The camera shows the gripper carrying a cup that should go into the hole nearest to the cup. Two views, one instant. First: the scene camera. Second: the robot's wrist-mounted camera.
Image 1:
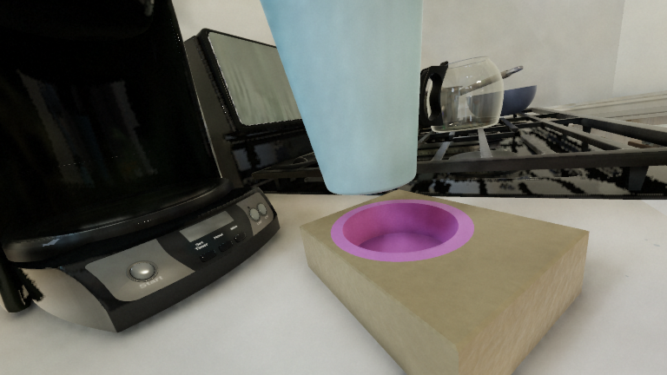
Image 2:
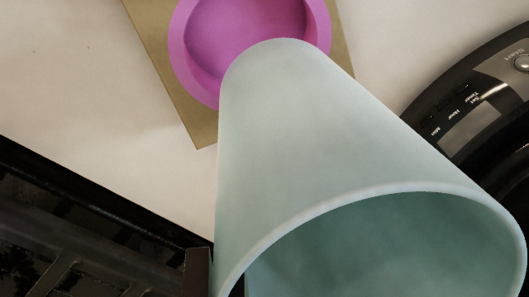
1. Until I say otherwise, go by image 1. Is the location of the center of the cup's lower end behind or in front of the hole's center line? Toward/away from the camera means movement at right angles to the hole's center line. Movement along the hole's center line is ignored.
behind
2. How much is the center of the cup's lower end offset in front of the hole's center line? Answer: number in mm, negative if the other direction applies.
-9.6
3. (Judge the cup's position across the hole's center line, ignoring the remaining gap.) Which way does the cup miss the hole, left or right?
left
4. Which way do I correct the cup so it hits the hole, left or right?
right
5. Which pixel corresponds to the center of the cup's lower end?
(370, 181)
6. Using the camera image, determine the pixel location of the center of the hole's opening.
(396, 222)
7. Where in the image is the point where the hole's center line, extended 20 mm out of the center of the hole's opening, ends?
(393, 191)
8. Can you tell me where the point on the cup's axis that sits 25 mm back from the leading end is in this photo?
(364, 142)
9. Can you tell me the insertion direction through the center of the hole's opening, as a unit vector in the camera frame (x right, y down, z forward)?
[0.16, 0.95, 0.26]
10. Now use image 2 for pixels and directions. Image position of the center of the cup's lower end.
(277, 91)
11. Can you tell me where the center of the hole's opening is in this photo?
(251, 44)
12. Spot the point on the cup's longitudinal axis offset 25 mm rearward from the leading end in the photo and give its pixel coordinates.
(289, 118)
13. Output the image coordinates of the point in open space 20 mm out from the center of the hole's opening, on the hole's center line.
(257, 61)
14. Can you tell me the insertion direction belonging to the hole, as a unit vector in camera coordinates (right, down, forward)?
[-0.16, -0.56, 0.82]
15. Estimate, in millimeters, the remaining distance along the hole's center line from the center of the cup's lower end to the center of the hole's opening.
25.3 mm
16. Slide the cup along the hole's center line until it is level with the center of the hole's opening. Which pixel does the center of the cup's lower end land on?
(268, 68)
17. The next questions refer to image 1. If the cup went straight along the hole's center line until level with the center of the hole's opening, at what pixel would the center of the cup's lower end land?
(374, 218)
